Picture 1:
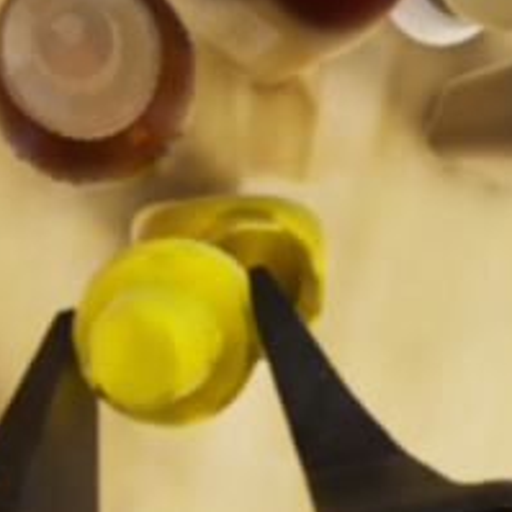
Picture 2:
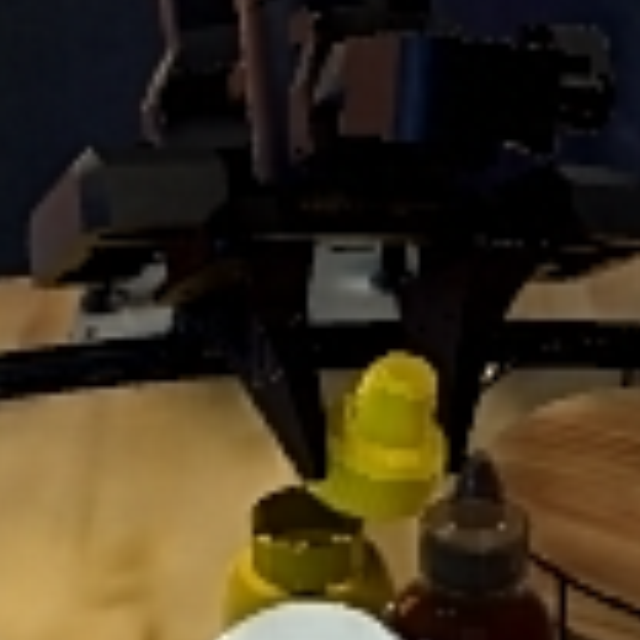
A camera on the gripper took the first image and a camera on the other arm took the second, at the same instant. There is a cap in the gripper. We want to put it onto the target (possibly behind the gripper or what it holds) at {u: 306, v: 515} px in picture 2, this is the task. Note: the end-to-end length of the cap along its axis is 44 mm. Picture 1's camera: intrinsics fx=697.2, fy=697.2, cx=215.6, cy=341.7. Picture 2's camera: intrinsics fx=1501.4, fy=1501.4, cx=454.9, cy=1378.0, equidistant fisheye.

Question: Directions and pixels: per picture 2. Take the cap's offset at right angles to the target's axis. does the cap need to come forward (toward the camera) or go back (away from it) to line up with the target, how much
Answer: forward, 9 mm
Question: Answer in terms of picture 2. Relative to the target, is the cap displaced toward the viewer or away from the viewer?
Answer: Away from the viewer
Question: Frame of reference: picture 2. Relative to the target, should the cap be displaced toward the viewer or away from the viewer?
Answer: Toward the viewer
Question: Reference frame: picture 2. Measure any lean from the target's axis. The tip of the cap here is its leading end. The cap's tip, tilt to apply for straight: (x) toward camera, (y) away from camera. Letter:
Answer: x
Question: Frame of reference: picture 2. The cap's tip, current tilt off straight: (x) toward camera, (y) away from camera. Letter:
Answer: y
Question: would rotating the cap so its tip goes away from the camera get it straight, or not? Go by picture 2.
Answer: no
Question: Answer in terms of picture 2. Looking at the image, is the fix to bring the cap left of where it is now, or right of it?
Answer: The fix is to bring it left.
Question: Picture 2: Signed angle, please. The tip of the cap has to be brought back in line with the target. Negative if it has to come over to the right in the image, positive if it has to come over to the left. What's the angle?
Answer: -15°
